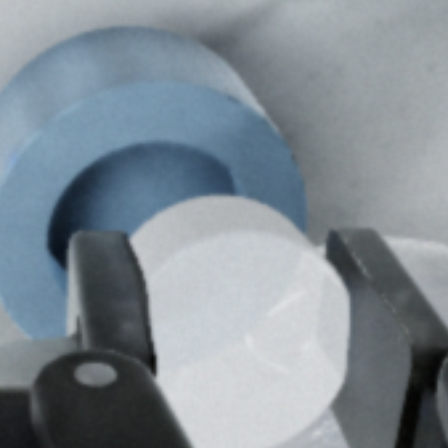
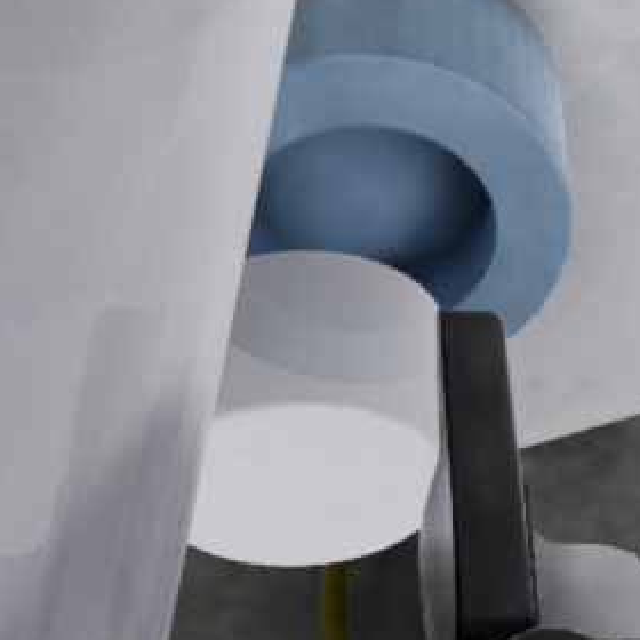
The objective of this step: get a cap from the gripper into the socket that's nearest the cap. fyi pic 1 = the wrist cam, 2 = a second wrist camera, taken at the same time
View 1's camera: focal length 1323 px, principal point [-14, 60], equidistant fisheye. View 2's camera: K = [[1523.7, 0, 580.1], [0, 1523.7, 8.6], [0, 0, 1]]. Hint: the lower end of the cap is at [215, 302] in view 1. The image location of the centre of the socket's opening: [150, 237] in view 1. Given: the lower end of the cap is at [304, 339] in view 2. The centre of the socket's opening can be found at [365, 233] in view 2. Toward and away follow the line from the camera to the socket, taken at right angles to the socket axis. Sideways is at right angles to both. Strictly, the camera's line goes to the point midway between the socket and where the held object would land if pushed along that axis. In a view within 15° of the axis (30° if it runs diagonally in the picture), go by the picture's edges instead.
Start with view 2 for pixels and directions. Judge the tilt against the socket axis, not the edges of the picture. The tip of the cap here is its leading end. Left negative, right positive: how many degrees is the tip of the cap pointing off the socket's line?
-4°
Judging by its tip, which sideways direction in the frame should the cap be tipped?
Right
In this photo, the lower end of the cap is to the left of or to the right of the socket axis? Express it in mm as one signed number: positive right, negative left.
-5.3
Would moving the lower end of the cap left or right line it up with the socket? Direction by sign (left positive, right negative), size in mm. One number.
-5.3
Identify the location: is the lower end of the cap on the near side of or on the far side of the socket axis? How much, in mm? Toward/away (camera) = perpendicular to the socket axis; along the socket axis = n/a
Near side, 0.2 mm
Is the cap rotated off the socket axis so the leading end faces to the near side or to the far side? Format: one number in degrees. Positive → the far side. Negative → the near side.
-12
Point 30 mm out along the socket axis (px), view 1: [193, 344]
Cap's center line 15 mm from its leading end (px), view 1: [235, 339]
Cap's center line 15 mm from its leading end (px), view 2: [299, 467]
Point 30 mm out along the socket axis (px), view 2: [348, 422]
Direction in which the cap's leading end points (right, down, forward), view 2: [-0.10, -0.67, 0.73]
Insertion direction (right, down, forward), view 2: [-0.06, -0.50, 0.86]
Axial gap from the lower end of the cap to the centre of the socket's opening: 18.9 mm
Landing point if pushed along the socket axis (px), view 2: [319, 227]
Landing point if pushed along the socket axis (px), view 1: [186, 239]
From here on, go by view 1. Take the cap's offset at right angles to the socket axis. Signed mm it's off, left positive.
-4.7 mm
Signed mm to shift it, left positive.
4.7 mm
